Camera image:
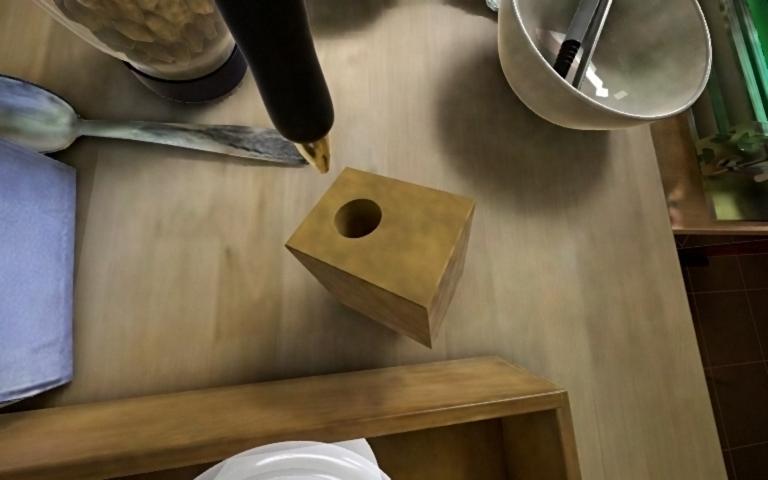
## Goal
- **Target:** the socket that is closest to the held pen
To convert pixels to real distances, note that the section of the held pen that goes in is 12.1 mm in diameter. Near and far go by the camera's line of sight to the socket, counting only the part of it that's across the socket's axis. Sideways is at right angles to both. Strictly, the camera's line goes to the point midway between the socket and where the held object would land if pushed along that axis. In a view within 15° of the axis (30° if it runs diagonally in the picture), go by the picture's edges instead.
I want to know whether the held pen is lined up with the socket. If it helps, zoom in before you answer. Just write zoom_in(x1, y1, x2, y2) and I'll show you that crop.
zoom_in(60, 0, 410, 350)
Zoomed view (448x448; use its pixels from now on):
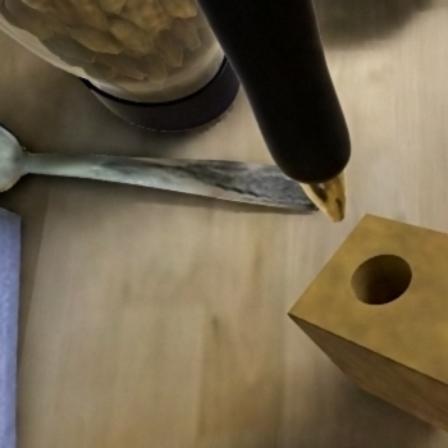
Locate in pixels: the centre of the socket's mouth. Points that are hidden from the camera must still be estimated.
(380, 278)
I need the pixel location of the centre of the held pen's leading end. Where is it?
(337, 217)
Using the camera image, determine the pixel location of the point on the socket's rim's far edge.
(371, 257)
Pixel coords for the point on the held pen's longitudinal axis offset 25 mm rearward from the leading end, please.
(291, 90)
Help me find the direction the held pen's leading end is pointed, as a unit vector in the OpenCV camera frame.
[0.02, 0.40, 0.91]
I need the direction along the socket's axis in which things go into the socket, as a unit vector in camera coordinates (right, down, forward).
[0.18, 0.53, 0.83]
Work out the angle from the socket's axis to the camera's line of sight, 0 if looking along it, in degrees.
40.9°
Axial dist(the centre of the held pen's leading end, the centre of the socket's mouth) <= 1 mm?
No
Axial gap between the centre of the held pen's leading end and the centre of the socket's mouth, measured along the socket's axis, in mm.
20.7 mm
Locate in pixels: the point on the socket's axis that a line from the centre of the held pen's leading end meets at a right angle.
(353, 215)
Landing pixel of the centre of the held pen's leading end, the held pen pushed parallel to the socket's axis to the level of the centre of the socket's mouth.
(368, 280)
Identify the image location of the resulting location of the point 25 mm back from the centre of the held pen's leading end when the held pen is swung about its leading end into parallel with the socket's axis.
(269, 77)
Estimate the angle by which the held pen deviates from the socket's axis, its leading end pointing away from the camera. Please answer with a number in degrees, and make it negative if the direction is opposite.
11.8
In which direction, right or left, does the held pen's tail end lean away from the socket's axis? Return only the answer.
Right
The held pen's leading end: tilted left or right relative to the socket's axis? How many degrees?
Left, 4.4°
